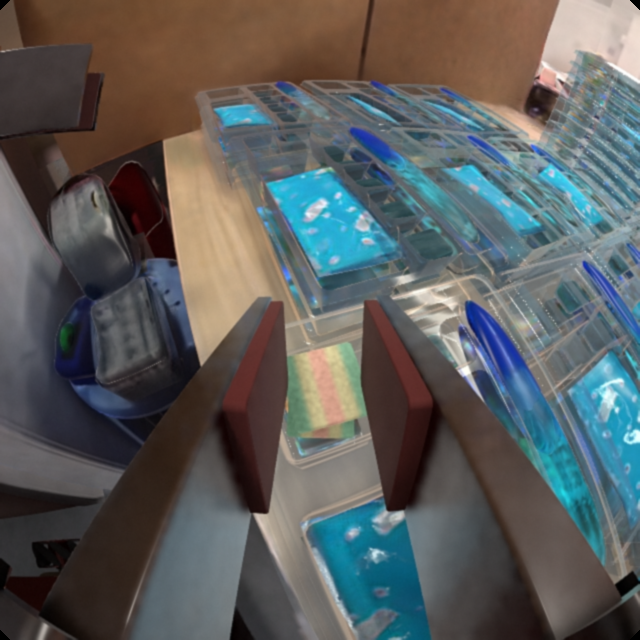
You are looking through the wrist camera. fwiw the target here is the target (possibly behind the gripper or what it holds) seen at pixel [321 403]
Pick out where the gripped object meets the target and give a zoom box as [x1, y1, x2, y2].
[260, 330, 400, 470]
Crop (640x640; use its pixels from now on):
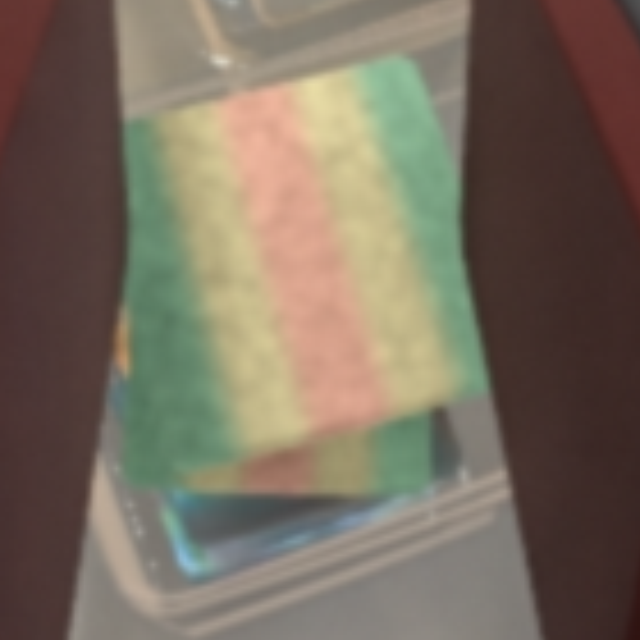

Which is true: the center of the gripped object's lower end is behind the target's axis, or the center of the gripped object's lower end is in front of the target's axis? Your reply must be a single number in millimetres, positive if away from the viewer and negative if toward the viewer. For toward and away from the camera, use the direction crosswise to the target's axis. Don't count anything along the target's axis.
-0.2

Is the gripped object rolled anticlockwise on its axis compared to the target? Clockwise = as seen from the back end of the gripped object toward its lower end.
yes

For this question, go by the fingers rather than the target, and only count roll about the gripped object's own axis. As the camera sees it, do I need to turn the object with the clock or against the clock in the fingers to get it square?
with

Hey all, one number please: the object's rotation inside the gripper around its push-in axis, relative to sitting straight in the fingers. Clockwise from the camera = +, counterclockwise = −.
-15°
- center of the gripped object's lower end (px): (298, 264)
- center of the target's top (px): (280, 335)
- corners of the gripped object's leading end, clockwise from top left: (90, 147), (409, 70), (522, 384), (171, 480)
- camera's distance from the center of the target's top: 9.7 cm
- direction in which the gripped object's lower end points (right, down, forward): [0.00, 0.55, 0.83]
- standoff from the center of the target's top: 14.5 mm
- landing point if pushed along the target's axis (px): (281, 338)
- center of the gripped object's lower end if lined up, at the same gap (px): (297, 261)
